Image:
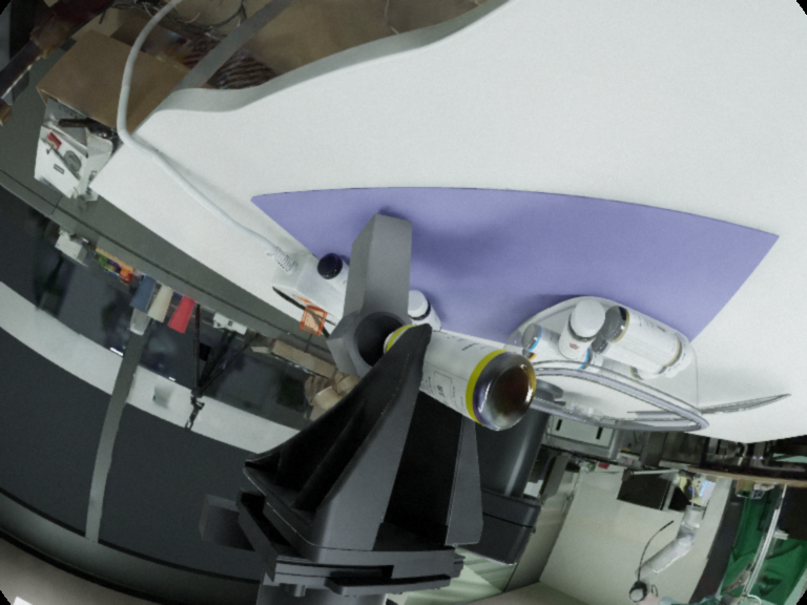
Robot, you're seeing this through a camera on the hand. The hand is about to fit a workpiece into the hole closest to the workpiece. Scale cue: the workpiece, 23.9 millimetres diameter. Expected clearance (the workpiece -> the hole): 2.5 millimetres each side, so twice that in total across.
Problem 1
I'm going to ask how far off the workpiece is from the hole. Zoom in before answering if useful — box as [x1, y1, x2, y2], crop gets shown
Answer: [330, 230, 560, 460]
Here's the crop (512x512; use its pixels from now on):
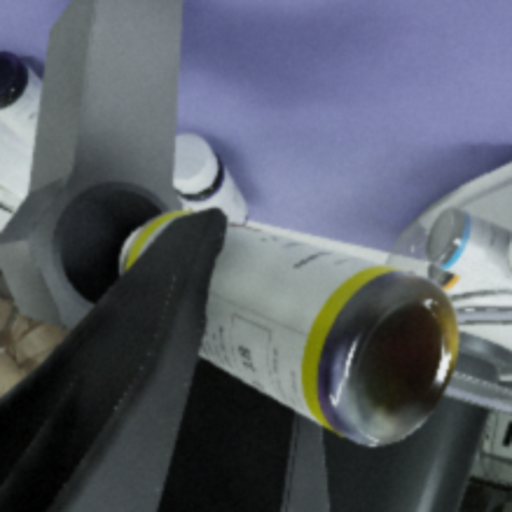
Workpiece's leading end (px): (155, 260)
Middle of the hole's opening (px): (119, 249)
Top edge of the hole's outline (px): (115, 189)
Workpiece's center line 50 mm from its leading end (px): (310, 326)
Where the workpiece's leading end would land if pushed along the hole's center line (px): (114, 262)
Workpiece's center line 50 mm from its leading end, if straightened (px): (276, 255)
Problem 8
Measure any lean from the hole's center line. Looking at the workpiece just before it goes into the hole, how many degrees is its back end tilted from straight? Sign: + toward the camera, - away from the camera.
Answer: -7°
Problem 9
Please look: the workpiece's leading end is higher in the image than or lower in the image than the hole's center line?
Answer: Lower
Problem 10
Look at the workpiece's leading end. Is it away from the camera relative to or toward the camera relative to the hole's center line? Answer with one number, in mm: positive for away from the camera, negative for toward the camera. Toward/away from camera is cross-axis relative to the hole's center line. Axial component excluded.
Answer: -1
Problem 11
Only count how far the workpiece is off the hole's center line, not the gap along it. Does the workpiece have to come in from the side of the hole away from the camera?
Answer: No
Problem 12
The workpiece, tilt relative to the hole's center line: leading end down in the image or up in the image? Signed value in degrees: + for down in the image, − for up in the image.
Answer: -13
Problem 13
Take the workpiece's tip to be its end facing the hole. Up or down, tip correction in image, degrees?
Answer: Down 13°
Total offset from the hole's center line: 3 mm
